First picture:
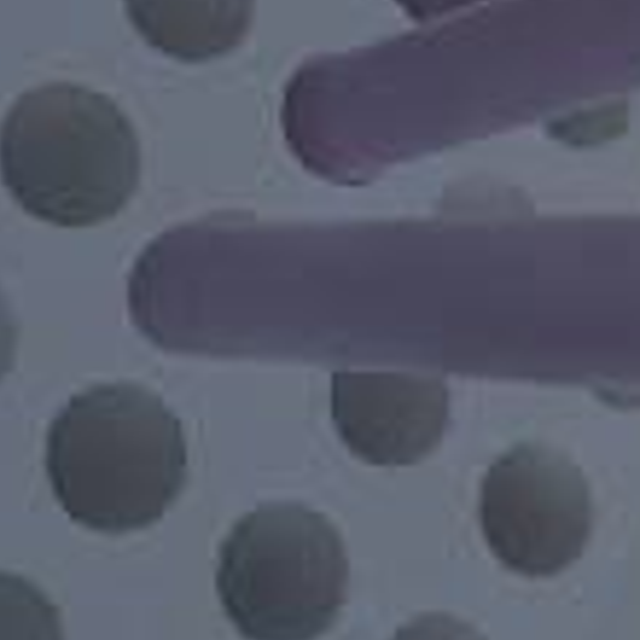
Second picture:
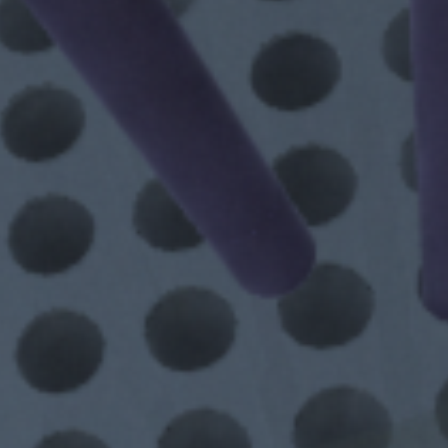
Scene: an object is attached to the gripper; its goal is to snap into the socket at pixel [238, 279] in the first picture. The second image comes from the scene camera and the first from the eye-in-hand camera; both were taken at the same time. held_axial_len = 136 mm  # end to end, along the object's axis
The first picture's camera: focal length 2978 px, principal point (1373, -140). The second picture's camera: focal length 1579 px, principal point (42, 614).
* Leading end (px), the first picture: (188, 289)
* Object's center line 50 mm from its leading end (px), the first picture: (533, 298)
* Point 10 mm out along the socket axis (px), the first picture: (318, 257)
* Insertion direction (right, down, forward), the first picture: [-0.74, 0.23, 0.63]
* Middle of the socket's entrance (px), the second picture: (325, 304)
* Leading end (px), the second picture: (278, 263)
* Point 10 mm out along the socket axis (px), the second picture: (317, 257)
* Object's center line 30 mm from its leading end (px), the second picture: (167, 102)
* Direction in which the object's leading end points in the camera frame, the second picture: [0.44, 0.25, 0.86]
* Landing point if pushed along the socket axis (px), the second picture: (282, 279)
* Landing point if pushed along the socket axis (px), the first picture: (163, 296)

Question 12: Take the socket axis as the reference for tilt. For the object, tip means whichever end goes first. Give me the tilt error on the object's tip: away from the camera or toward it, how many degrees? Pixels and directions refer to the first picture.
Away from the camera, 10°

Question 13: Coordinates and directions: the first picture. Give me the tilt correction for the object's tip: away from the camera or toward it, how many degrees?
Toward the camera, 10°

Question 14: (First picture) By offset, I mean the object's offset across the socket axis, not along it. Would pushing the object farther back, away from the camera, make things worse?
No
